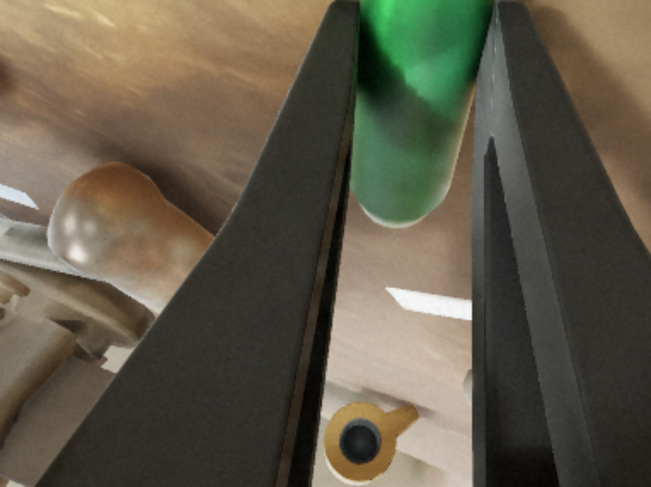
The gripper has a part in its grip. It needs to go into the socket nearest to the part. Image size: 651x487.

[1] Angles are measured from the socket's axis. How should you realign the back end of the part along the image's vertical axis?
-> Tilt it down
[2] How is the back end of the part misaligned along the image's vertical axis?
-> Tilted up
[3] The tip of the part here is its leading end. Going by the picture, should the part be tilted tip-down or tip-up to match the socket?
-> tip-up
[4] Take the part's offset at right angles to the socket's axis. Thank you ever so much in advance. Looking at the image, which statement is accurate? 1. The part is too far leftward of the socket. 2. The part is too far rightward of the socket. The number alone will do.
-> 1
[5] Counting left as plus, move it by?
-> -3 mm
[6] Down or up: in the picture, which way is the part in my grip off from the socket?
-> up
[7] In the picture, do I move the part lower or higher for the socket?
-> Move it lower in the picture.
